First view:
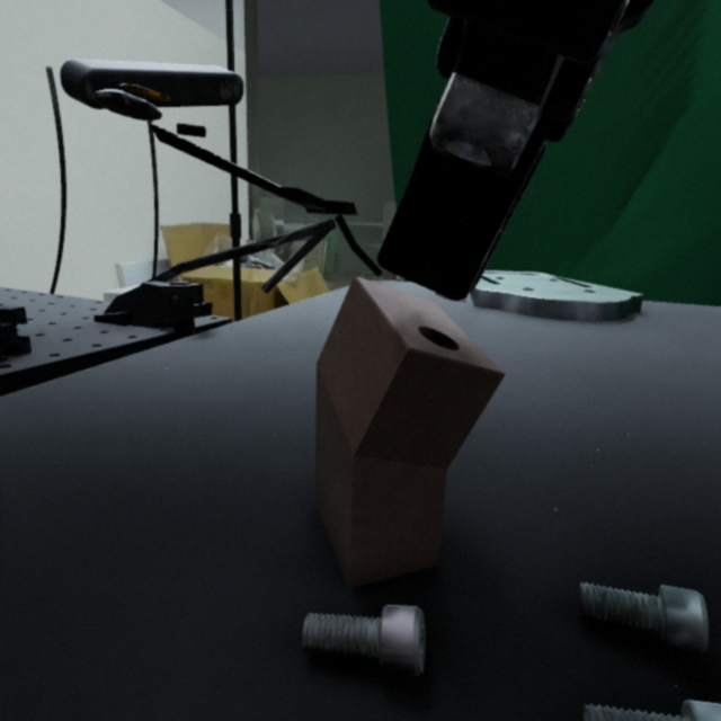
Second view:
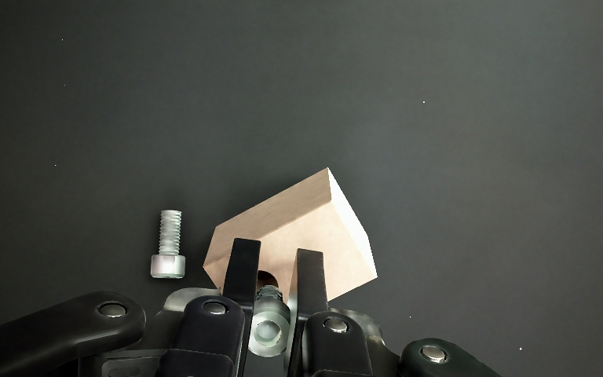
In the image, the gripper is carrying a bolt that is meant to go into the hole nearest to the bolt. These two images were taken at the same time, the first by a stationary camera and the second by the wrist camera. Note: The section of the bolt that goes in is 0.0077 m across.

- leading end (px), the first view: [450, 297]
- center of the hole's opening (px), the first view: [438, 338]
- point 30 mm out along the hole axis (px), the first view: [501, 220]
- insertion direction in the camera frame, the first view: [-0.39, 0.84, 0.38]
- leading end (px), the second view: [269, 298]
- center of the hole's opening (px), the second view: [259, 287]
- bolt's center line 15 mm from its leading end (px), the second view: [268, 318]
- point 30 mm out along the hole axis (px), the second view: [251, 346]
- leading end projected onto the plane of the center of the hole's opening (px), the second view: [270, 282]
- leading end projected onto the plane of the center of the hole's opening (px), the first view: [432, 331]
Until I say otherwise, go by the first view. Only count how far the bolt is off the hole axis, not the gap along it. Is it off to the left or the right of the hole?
left
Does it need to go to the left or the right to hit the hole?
right
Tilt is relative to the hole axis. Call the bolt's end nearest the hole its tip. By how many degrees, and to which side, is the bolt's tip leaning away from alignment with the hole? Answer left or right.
11 degrees, right
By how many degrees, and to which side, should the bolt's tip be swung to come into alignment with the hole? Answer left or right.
11 degrees, left
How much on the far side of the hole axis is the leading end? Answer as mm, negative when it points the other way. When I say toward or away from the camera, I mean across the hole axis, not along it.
+3
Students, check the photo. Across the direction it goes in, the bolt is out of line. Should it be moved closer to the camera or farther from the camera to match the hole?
Closer
